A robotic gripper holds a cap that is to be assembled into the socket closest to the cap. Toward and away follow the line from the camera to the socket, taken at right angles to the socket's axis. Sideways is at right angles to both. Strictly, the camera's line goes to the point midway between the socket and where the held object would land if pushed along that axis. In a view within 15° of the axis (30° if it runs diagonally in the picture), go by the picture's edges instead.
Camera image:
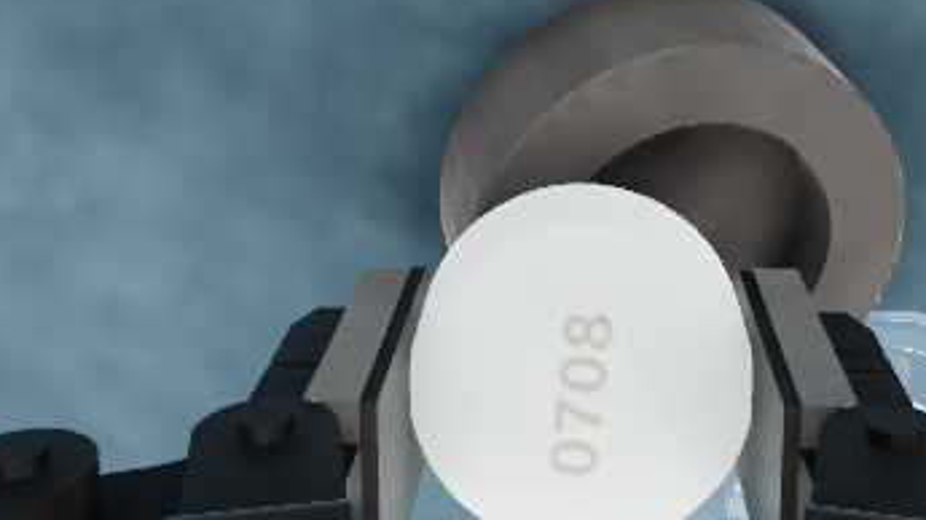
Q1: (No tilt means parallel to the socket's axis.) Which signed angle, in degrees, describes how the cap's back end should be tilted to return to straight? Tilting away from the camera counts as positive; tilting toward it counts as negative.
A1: +17°
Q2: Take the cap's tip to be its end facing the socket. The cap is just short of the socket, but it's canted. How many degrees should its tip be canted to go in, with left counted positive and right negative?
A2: +8°
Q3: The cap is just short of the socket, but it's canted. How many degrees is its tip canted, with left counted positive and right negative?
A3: -8°
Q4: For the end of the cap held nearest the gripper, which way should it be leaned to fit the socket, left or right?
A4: right
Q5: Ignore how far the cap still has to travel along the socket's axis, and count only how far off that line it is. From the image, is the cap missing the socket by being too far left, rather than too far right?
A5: Yes
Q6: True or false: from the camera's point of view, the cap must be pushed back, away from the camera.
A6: True
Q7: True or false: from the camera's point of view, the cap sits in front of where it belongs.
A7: True
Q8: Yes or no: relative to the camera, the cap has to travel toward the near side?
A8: No
